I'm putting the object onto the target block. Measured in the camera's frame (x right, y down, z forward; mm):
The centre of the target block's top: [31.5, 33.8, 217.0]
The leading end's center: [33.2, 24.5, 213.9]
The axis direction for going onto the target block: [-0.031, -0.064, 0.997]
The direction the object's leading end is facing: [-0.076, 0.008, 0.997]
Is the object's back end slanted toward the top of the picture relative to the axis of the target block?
yes
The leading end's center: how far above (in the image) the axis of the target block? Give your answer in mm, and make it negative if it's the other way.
9.5
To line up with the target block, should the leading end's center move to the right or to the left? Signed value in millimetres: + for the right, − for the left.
-1.6
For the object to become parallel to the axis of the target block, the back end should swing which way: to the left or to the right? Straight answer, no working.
left
